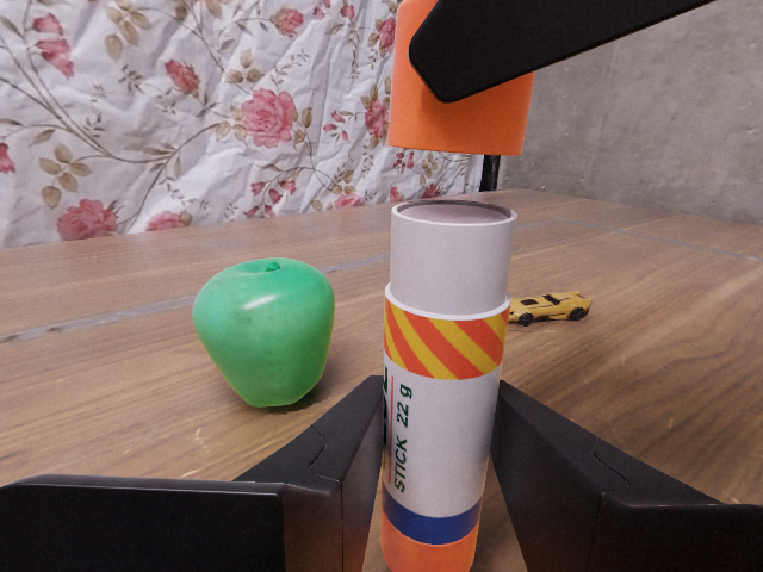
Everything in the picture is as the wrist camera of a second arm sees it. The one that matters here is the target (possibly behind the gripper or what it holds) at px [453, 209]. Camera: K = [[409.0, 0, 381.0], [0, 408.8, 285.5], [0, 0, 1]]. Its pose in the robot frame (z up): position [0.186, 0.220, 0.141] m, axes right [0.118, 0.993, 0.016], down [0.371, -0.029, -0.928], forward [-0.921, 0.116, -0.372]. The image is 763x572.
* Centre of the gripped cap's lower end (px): [452, 149]
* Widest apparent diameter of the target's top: 125 px
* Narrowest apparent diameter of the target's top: 24 px
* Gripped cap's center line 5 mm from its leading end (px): [455, 123]
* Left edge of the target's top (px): [391, 206]
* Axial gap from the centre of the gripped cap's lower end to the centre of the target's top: 11.0 mm
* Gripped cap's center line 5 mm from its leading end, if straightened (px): [454, 123]
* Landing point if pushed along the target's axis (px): [448, 202]
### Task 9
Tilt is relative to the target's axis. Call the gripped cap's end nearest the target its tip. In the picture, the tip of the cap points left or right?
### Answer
left
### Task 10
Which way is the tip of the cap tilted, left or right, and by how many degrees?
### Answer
Left, 3 degrees
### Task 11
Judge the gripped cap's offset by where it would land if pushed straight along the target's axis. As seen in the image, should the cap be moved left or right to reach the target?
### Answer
Right
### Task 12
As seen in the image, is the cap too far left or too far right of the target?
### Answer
Too far left
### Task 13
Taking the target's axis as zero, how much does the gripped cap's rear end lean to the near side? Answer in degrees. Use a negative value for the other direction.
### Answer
-1
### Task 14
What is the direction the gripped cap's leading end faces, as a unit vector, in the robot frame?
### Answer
[0.00, -0.05, -1.00]
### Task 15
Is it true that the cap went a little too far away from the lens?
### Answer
Yes
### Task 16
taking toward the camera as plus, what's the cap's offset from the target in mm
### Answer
-7.7 mm
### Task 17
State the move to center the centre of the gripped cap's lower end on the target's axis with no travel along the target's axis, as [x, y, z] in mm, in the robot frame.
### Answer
[7.6, -1.2, 0.0]
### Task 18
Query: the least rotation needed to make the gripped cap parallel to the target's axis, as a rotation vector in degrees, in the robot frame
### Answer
[3, 0, 0]
